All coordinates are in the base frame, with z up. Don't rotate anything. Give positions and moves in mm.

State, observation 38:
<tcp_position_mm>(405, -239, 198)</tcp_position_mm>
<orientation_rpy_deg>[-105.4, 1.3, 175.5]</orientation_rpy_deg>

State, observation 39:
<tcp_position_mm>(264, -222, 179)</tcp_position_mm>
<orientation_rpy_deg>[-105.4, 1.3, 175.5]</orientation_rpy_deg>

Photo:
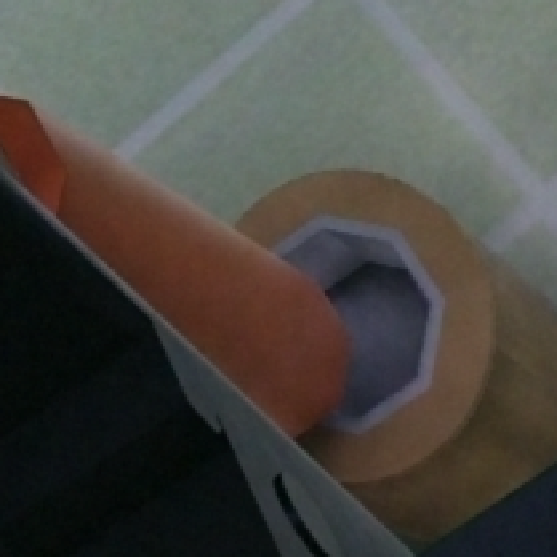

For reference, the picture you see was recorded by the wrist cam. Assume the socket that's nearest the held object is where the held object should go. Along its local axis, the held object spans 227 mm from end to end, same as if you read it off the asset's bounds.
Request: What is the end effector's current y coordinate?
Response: -222 mm
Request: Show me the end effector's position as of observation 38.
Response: (405, -239, 198)
